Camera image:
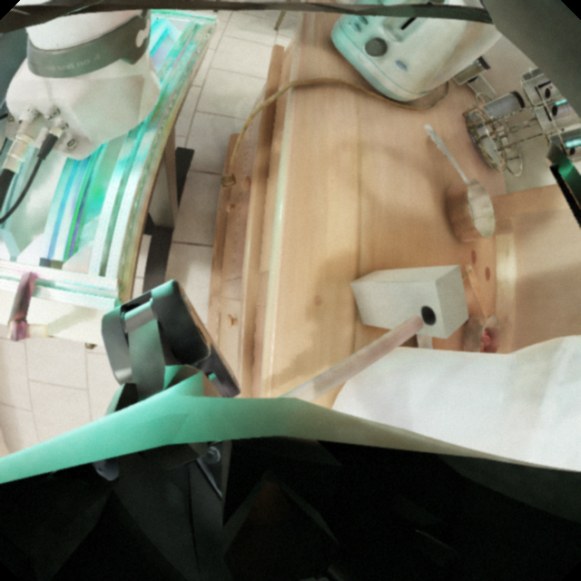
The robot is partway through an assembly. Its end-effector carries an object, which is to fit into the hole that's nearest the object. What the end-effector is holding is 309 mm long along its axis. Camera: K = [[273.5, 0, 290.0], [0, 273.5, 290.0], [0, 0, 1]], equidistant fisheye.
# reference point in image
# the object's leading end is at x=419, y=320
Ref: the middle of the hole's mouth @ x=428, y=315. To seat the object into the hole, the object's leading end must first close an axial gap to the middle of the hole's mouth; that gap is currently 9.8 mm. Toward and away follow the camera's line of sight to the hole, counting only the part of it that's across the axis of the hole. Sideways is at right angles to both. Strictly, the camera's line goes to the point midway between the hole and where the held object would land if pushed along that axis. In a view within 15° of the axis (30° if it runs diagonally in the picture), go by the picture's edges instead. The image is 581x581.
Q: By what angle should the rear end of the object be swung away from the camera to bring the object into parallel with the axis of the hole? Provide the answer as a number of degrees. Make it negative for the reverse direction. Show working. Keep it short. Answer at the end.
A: If it were straight, the object would be seen about 48° from end-on
It's seen about 54° from end-on
Its rear end leans 54 - 48 = 6° away from the camera, so its leading end points toward the camera
So: -6
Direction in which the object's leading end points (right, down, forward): [0.87, -0.42, 0.27]
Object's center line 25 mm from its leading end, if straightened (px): x=396, y=337
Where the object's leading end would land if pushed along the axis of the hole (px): x=427, y=315
